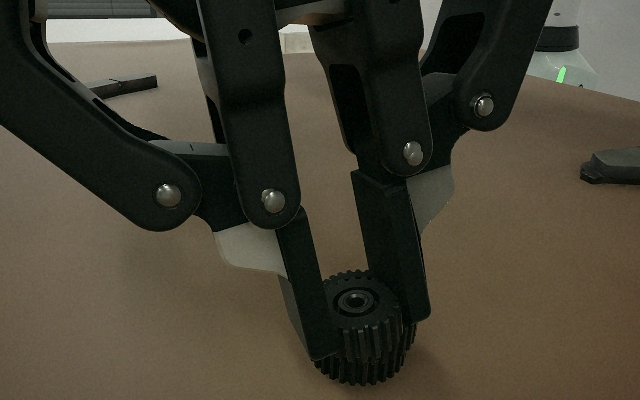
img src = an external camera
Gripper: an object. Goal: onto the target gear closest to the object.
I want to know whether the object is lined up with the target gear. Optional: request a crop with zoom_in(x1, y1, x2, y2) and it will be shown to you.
zoom_in(210, 150, 460, 400)
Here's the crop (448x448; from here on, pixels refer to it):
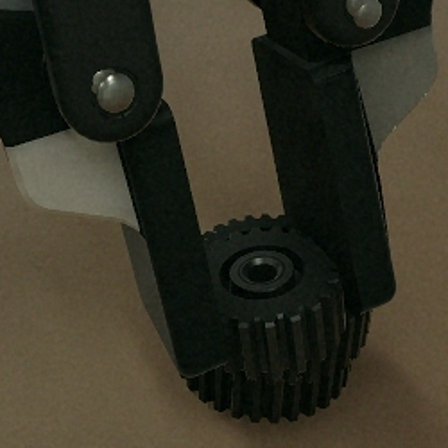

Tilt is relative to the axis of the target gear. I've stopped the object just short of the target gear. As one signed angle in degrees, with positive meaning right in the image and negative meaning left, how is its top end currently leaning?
-9.9°

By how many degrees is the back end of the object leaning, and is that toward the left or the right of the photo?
9.9°, toward the left.

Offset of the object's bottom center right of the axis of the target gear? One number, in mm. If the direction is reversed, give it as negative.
-0.8

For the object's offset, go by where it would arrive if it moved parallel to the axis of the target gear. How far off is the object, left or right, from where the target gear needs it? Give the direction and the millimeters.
0.8 mm left

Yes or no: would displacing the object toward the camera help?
No

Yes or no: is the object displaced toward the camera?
Yes
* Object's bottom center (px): (268, 323)
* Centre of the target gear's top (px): (278, 266)
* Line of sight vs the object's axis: 49.0 deg
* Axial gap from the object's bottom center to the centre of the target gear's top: 5.3 mm
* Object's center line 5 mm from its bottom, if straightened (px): (271, 296)
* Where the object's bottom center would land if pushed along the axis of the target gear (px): (266, 350)
